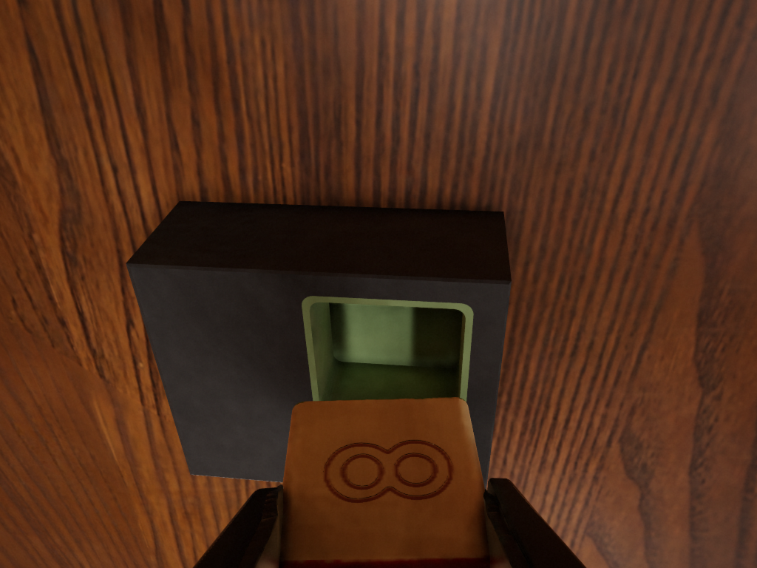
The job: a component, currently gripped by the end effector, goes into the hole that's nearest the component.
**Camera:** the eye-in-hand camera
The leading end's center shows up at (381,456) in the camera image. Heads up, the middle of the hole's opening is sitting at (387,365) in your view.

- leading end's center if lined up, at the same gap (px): (373,456)
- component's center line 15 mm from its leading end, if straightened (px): (370,529)
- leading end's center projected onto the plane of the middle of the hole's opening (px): (394,364)
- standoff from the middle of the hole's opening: 25 mm
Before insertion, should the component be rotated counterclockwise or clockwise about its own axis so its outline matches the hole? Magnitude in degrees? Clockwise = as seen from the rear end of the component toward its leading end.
1° counterclockwise
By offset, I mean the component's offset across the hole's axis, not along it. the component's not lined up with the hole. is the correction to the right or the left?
to the left
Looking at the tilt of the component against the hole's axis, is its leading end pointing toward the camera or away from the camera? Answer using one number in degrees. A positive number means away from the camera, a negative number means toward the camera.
2
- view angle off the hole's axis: 42°
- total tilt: 8°
